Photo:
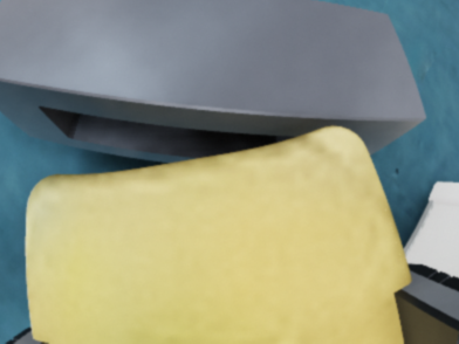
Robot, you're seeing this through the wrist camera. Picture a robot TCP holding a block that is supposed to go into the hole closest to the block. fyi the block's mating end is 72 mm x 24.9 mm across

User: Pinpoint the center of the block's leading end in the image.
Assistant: (191, 174)

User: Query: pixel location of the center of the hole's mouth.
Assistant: (165, 142)

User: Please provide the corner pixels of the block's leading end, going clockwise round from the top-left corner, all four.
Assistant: (37, 173), (339, 117), (311, 158), (88, 199)

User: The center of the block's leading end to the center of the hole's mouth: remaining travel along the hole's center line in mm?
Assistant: 12 mm

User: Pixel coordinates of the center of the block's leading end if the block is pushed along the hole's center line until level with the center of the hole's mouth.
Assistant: (195, 128)

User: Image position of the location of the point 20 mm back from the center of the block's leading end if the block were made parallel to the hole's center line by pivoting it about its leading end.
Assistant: (181, 259)

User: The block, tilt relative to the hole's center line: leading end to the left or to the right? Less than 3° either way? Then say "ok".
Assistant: left

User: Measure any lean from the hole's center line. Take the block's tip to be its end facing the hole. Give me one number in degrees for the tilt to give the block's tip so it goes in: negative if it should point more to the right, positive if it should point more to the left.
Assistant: -14°

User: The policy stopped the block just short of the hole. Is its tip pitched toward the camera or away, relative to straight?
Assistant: Its tip is pitched away from the camera.

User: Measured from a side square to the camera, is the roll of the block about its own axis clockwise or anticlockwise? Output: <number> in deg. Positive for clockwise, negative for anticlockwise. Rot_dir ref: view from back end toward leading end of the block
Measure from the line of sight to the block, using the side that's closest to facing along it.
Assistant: -6

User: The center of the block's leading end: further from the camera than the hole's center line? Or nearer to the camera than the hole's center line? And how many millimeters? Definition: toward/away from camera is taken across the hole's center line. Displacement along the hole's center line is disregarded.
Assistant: 14 mm nearer

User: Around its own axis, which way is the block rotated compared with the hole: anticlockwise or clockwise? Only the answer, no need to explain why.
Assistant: anticlockwise

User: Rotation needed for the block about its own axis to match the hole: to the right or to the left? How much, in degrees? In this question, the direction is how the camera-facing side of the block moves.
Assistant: 9° right
